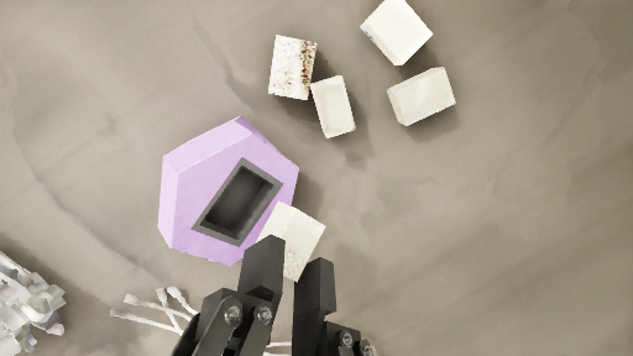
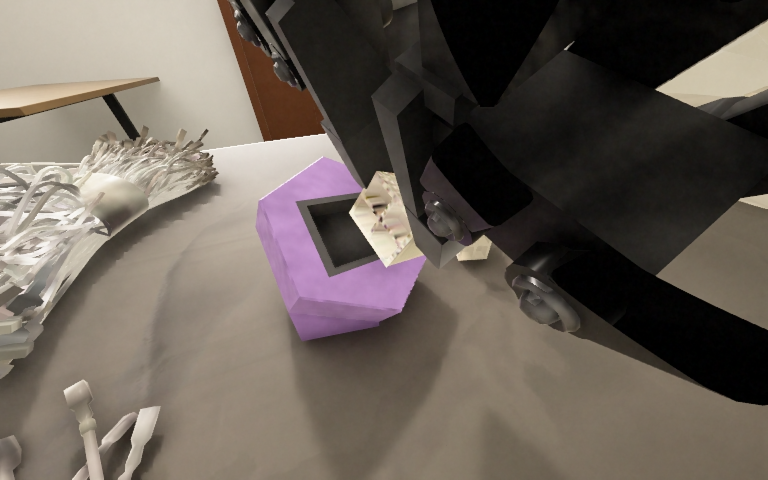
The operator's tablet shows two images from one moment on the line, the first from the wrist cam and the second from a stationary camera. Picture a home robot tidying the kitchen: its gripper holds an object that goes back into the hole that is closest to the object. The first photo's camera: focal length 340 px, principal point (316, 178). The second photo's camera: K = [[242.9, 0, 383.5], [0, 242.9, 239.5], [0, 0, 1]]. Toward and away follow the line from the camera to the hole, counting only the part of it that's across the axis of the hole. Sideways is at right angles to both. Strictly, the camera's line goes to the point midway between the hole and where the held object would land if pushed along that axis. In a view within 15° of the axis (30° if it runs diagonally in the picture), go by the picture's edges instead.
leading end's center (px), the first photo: (278, 235)
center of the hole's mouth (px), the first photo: (240, 204)
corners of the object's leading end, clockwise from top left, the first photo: (277, 200), (307, 218), (280, 269), (247, 255)
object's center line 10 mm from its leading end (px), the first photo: (291, 243)
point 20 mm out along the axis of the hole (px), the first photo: (264, 228)
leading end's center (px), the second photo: (398, 233)
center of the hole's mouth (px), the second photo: (358, 226)
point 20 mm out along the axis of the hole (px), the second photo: (386, 190)
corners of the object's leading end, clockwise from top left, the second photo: (348, 212), (406, 209), (439, 251), (386, 267)
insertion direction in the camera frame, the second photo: [-0.46, 0.46, 0.76]
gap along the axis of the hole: 16.8 mm
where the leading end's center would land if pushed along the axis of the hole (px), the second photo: (372, 257)
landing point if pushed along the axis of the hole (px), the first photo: (258, 216)
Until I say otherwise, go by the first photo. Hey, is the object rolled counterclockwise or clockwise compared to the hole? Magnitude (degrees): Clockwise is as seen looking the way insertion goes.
clockwise, 0.3°
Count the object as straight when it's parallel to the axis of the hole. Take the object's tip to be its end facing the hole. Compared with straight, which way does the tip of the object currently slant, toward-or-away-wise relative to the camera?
Away from the camera
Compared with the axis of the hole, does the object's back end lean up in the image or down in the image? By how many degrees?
up, 7.9°
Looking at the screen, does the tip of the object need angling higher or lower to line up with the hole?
Higher
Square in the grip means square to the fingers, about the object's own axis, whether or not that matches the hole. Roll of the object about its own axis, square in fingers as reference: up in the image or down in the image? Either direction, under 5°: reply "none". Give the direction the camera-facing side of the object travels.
none
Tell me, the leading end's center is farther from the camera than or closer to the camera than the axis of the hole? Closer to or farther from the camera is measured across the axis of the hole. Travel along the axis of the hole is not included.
farther
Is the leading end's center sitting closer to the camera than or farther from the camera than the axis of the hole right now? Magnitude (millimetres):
farther, 11.9 mm
